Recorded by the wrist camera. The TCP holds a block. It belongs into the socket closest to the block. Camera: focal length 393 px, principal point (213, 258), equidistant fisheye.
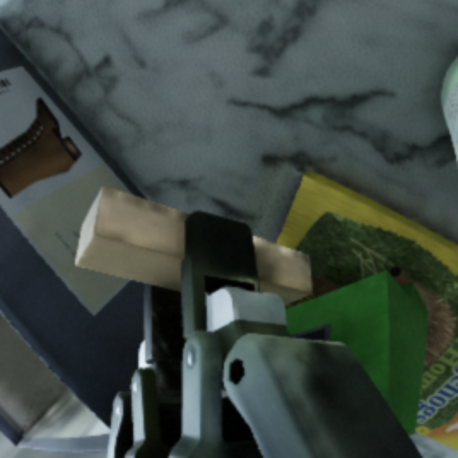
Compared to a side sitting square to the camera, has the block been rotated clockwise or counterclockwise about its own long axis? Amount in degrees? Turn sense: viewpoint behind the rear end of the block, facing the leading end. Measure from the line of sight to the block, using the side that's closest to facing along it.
27 deg counterclockwise

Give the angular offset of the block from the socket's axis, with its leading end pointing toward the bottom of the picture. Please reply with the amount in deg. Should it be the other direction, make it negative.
-21

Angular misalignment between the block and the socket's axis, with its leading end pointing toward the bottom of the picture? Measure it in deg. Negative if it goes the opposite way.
-21

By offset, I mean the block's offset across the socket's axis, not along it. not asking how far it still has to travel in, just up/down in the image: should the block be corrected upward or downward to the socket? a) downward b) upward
a

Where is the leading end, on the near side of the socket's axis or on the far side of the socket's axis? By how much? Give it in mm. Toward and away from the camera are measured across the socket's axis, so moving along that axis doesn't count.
11.4 mm to the near side
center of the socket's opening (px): (296, 354)
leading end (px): (289, 284)
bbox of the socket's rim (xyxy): [267, 327, 325, 379]
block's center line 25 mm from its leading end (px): (231, 269)
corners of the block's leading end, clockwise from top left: (268, 276), (310, 253), (313, 294), (268, 312)
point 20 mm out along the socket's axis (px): (267, 333)
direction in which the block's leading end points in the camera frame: [0.87, 0.23, 0.44]
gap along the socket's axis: 34.6 mm
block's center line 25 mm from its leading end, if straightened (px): (242, 244)
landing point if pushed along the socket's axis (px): (339, 329)
